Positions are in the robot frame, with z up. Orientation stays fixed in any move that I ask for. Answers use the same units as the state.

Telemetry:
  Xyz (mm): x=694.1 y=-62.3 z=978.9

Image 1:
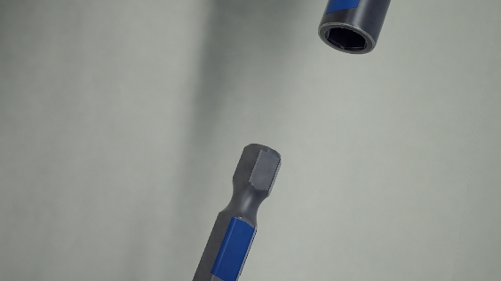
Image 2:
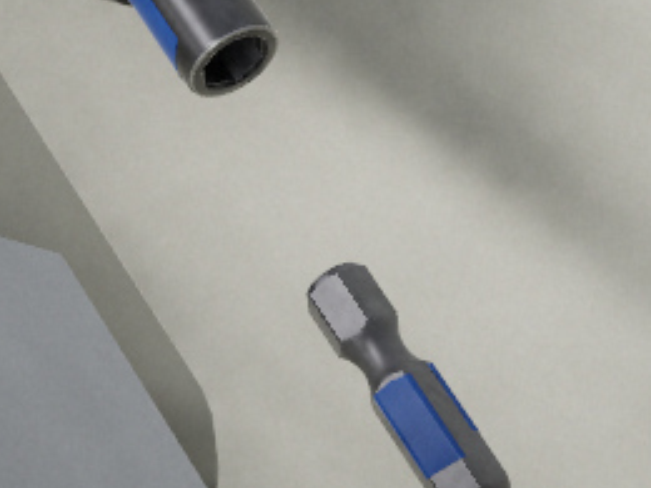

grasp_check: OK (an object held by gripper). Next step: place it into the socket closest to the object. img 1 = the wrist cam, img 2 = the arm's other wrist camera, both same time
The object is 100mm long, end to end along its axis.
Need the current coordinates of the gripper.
x=694.1 y=-62.3 z=978.9
